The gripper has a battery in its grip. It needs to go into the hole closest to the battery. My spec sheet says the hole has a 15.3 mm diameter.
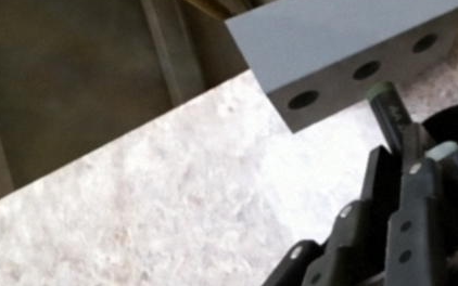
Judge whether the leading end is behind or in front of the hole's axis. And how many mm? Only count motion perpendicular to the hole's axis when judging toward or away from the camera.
8 mm in front
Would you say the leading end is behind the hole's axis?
No
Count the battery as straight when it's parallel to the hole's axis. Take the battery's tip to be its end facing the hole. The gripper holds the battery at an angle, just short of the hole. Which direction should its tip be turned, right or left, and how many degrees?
Left, 4.7 degrees
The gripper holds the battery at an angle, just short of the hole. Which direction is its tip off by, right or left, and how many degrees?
Right, 4.7 degrees
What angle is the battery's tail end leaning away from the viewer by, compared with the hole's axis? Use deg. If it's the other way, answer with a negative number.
-14.4
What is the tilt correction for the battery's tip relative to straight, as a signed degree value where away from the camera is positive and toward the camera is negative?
-14.4°
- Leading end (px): (379, 89)
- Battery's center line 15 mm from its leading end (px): (392, 115)
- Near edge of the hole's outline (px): (363, 64)
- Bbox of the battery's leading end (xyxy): [365, 78, 394, 99]
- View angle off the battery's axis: 55.9°
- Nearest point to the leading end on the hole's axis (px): (381, 95)
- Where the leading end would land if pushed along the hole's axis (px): (364, 63)
